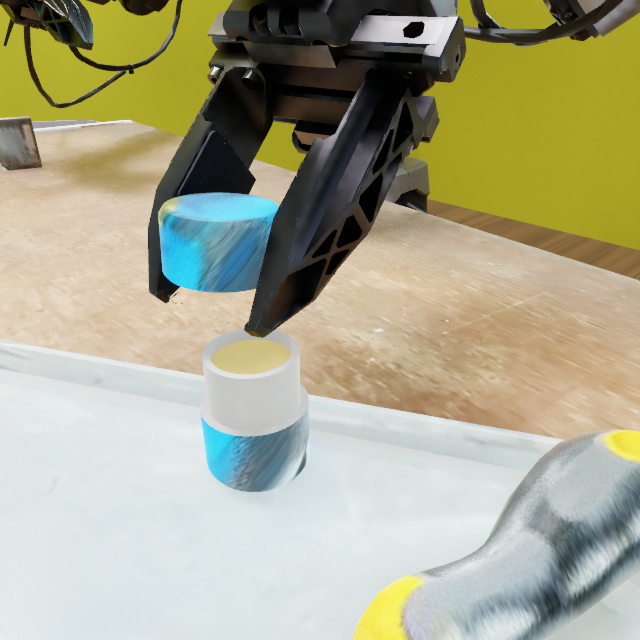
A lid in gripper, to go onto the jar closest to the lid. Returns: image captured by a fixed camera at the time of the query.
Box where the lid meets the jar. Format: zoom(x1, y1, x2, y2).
zoom(90, 210, 340, 460)
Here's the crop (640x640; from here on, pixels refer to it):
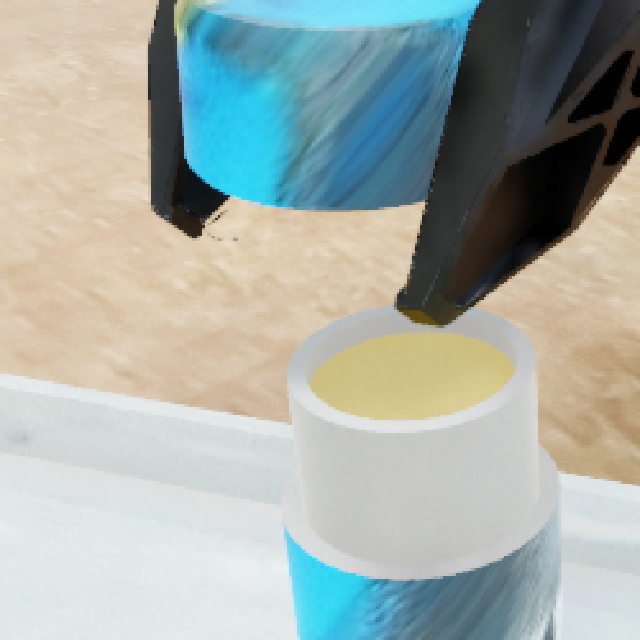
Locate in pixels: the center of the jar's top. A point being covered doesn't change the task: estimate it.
[412, 362]
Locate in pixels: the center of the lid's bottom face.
[341, 155]
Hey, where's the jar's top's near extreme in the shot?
[420, 431]
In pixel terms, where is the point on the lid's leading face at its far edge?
[339, 106]
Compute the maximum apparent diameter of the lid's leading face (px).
304 px
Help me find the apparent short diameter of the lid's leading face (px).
109 px
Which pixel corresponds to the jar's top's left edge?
[284, 374]
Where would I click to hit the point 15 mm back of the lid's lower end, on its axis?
[338, 23]
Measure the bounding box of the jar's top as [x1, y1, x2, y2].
[287, 303, 534, 431]
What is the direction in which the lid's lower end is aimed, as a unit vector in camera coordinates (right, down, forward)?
[-0.05, 0.90, 0.44]
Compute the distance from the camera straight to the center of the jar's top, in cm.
15.3 cm
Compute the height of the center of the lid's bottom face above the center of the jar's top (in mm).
19 mm
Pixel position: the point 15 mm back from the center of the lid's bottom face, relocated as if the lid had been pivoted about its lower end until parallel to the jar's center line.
[328, 24]
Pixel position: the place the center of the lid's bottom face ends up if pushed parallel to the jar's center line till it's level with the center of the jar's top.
[355, 303]
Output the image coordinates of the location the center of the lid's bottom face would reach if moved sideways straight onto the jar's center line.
[400, 205]
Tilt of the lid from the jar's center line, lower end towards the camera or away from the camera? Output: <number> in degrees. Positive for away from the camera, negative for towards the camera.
-1
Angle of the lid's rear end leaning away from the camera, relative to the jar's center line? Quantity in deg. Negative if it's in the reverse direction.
1
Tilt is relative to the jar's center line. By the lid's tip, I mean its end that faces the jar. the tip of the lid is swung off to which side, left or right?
left
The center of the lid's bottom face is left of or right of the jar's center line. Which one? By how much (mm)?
Left, 6 mm
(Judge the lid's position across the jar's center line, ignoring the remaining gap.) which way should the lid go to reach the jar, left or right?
right
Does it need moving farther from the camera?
No.
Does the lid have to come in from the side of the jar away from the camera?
Yes
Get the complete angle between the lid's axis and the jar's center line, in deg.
4°
